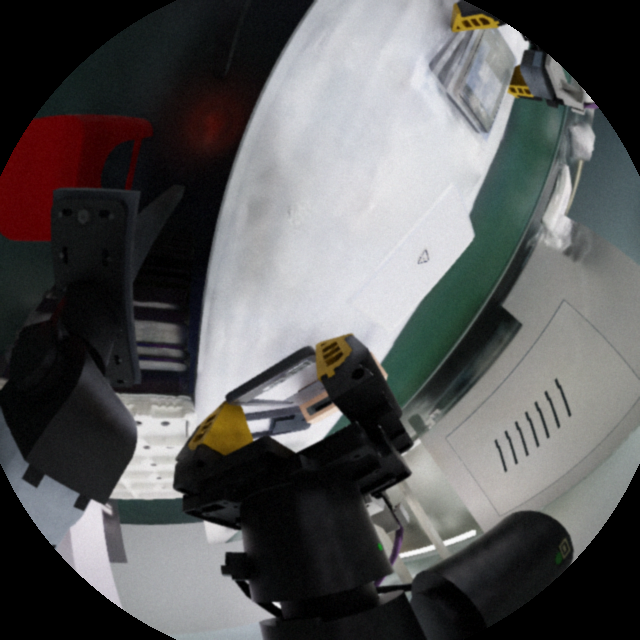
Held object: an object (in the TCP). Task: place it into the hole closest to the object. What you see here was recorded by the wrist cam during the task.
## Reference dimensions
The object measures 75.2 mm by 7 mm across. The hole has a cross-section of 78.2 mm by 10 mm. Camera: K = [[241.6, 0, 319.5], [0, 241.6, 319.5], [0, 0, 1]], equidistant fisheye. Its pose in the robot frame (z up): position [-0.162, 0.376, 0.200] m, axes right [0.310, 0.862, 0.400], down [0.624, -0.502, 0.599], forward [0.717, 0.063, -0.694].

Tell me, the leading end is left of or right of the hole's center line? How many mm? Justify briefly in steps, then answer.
Leading end at [321, 390], hole at [338, 395]
Gap along the axis ≈ 5.9 mm
Pushed straight in, it lands at [322, 391]
Its miss has a component of 15.9 px left
Scale that way ≈ 0.76 px/mm
Offset = 15.9 / 0.76 = 20.9 mm
Answer: left, 20.9 mm

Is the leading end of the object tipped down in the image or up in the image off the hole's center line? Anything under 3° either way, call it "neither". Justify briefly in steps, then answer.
Leading end at [321, 390]
50 mm back along its center line: [310, 387]
If it were straight, that would be at [312, 381]
The difference has a component of 5.9 px down in the image
At about 0.89 px/mm, that's 5.9 / 0.89 = 6.6 mm
Its back end leans asin(6.6 / 50) = 8° that way, so its leading end points up in the image
Answer: up

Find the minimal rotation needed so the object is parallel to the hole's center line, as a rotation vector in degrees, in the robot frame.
[-2, -5, -6]

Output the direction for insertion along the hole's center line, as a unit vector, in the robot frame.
[0.97, 0.00, -0.25]

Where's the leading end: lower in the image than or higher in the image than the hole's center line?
higher

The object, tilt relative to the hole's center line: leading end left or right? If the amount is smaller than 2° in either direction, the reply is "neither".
right

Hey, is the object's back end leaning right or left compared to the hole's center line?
left

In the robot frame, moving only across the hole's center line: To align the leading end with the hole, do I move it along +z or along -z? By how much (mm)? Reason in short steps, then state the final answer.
Move right ≈ 20.9 mm, along [0.12, 0.88, 0.46]
Move down in the image ≈ 6.2 mm, along [0.22, -0.47, 0.85]
z: 20.9 × 0.46 + 6.2 × 0.85 = 14.9 mm
Answer: +z, 14.9 mm

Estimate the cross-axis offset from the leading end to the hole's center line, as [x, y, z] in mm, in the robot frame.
[3.9, 15.4, 14.9]

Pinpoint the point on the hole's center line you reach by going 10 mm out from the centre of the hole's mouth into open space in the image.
[337, 393]

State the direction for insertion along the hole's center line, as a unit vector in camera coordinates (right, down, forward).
[0.20, 0.45, 0.87]

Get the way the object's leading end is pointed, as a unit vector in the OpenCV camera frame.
[0.25, 0.33, 0.91]

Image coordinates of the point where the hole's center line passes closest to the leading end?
[338, 394]
